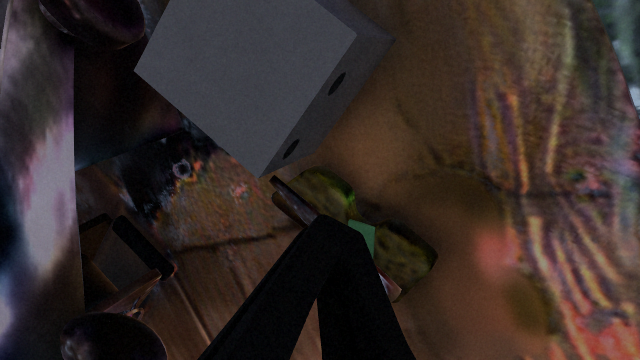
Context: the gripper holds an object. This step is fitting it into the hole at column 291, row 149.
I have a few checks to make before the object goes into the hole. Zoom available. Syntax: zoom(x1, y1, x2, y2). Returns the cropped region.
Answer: zoom(230, 120, 350, 240)
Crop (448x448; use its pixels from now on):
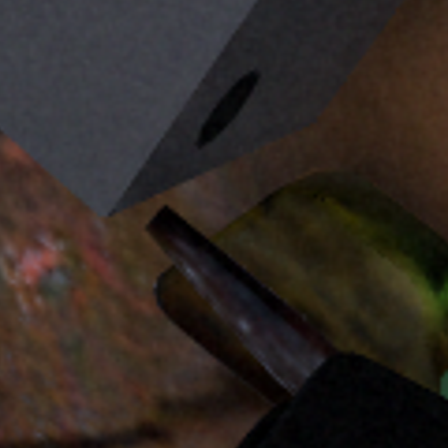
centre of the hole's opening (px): (227, 109)
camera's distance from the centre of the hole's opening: 14.8 cm
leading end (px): (153, 215)
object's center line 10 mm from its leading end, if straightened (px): (254, 302)
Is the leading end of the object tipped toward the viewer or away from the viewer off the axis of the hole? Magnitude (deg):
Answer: 11° toward
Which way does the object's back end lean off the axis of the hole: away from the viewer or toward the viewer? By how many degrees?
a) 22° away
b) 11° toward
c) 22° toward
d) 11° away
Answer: d
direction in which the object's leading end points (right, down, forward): [-0.72, -0.69, -0.04]
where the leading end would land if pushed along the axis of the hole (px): (143, 206)
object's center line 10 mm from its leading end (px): (250, 308)
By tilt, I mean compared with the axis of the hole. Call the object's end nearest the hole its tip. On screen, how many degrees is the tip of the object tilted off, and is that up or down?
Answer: 3°, up
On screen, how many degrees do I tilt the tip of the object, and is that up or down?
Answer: 3°, down
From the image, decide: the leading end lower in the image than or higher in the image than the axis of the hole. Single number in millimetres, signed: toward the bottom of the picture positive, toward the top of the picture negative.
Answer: 9.6
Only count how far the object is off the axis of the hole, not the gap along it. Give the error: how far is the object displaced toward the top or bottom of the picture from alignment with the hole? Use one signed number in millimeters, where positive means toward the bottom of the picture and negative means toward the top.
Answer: +9.6 mm
